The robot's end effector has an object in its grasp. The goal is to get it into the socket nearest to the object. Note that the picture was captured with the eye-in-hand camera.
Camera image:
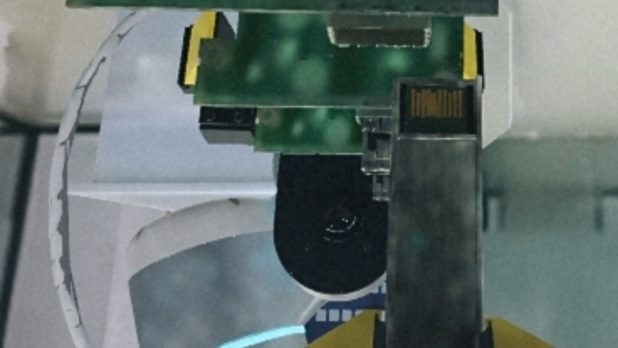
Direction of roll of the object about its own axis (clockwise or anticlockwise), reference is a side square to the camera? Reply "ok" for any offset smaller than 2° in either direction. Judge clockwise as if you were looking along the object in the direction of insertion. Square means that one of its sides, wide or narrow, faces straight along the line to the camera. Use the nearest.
clockwise
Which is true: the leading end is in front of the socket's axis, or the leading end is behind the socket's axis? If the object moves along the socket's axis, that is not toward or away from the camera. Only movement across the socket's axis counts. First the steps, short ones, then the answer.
Leading end at [436, 75], socket at [379, 36]
Gap along the axis ≈ 5.1 mm
Pushed straight in, it lands at [436, 44]
Its miss has a component of 6.4 px away from the viewer
Scale that way ≈ 1.69 px/mm
Offset = 6.4 / 1.69 = 3.8 mm
Final answer: behind
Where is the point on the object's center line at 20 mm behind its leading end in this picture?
[434, 207]
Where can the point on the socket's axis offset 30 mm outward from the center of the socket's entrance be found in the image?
[372, 240]
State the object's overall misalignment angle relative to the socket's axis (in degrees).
0
